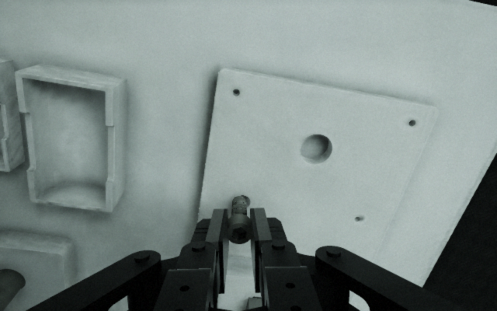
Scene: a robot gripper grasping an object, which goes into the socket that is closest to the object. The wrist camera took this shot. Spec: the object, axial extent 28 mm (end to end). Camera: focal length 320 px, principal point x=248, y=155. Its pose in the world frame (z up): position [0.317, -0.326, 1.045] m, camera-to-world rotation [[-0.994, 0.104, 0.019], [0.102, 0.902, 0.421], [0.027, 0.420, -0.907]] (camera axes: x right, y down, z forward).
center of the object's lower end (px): x=239, y=202
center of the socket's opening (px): x=242, y=202
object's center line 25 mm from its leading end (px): x=239, y=230
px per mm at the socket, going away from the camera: 1.5
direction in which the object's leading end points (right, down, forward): [-0.03, -0.40, 0.92]
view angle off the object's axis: 32°
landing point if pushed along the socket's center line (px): x=239, y=199
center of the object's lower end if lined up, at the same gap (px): x=242, y=204
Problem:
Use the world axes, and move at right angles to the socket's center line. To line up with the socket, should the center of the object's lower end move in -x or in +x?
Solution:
-x
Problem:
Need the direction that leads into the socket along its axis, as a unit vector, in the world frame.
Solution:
[0.00, 0.00, -1.00]
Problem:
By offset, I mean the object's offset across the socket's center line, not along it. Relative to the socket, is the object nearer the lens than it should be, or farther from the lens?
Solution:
Nearer
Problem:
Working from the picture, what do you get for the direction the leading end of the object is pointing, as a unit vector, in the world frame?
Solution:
[0.00, 0.02, -1.00]
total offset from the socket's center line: 2.5 mm
